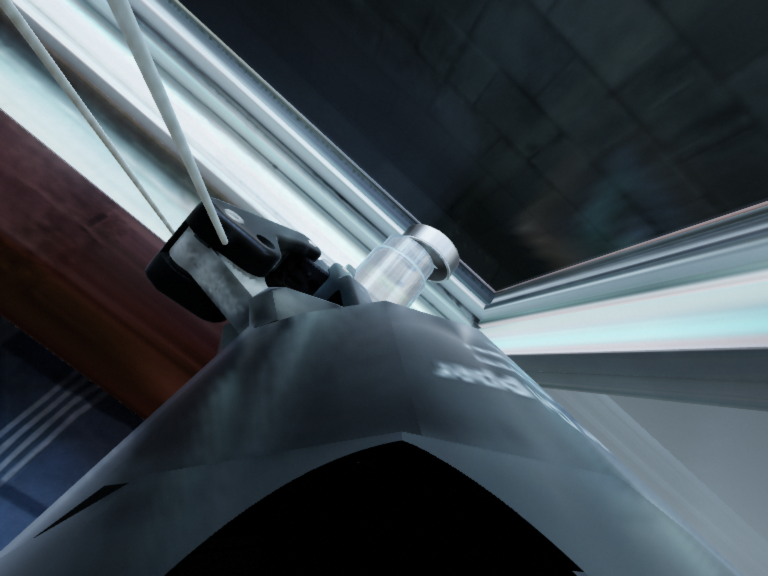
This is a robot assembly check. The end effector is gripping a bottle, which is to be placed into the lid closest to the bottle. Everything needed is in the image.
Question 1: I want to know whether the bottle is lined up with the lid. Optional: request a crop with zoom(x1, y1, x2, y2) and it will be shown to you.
zoom(360, 200, 490, 330)
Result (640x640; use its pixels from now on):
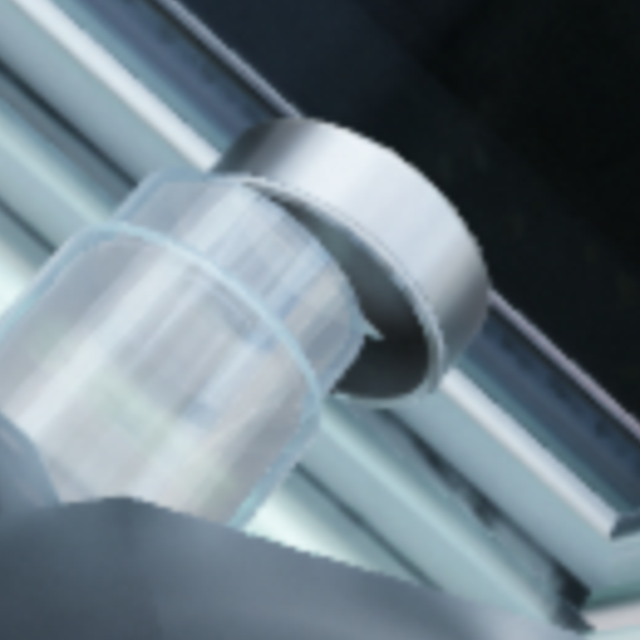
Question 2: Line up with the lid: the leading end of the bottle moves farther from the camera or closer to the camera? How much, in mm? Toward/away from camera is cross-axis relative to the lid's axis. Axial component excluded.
Farther, 0.4 mm
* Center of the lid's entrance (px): (303, 299)
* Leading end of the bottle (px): (245, 273)
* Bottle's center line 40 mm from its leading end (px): (72, 484)
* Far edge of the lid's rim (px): (260, 348)
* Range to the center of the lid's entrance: 19.1 cm
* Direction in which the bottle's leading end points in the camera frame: [0.59, -0.72, 0.35]
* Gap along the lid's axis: 2.8 mm
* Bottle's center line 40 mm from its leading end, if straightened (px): (70, 484)
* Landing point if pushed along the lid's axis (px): (256, 260)
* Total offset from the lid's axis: 8.7 mm
